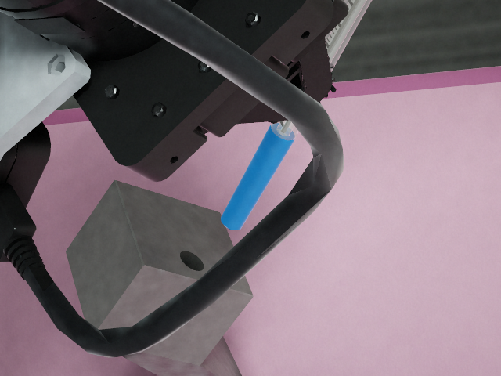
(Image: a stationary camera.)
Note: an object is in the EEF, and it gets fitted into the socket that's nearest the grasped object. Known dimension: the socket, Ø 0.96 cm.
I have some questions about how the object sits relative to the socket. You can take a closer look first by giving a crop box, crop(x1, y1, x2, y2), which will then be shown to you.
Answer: crop(130, 150, 320, 340)
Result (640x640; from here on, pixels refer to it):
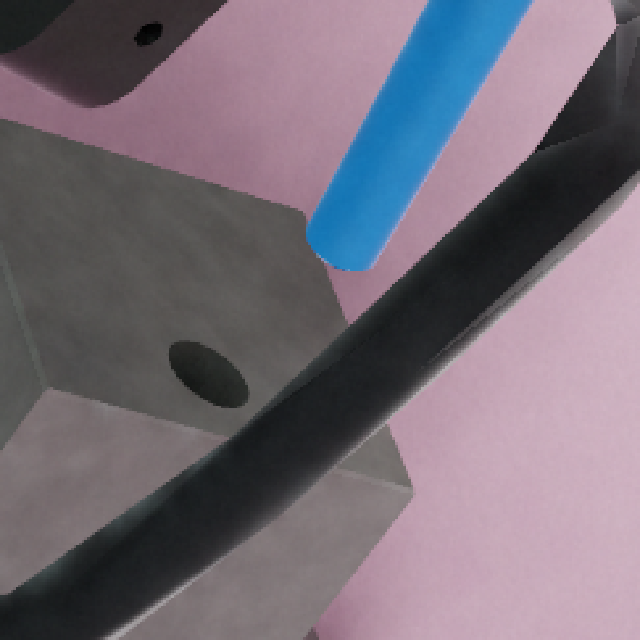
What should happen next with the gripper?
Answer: Swing the object's rear end 5.7 degrees to the right and 6.7 degrees further from the camera, pivoting on its leading end. Shift the object 3.0 mm to the left and 5.3 mm further from the camera. Then guide it straight in.
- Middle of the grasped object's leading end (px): (337, 250)
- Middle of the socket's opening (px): (208, 374)
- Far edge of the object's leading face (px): (350, 231)
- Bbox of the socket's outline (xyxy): [168, 340, 248, 408]
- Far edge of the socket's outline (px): (222, 355)
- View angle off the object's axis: 55.8 degrees
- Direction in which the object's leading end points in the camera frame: [-0.42, 0.73, 0.54]
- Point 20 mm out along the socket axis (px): (311, 235)
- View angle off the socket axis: 60.2 degrees
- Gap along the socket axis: 23.2 mm
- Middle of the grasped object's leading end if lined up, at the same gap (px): (328, 212)
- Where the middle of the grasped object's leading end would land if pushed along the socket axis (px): (216, 412)
